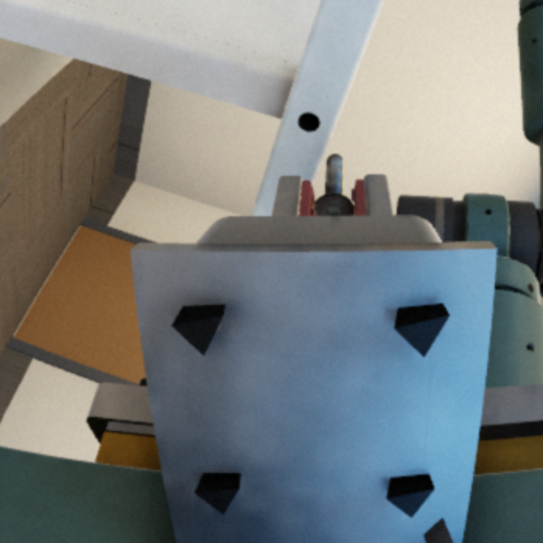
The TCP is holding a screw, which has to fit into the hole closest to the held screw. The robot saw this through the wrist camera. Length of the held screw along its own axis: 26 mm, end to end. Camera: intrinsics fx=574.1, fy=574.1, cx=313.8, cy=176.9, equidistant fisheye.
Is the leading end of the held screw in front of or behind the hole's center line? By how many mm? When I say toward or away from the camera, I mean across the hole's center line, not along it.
6.5 mm behind
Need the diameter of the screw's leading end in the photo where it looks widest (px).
17
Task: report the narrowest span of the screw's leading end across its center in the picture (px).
15
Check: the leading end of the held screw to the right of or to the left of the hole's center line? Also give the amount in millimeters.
9.3 mm right
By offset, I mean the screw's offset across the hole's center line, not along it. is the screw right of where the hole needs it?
yes
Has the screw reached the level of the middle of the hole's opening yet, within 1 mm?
No
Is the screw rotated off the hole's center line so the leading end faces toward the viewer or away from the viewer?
Away
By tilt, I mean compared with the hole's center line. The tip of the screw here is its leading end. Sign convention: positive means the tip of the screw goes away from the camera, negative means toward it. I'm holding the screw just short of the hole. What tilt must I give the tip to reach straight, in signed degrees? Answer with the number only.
-5
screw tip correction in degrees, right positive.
3
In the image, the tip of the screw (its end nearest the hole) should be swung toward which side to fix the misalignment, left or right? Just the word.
right
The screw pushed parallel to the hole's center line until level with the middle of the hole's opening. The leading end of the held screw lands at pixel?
(337, 147)
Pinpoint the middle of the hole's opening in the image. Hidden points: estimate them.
(308, 122)
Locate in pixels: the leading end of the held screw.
(335, 160)
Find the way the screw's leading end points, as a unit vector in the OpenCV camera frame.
[0.05, -0.51, 0.86]
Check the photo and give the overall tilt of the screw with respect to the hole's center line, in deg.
6
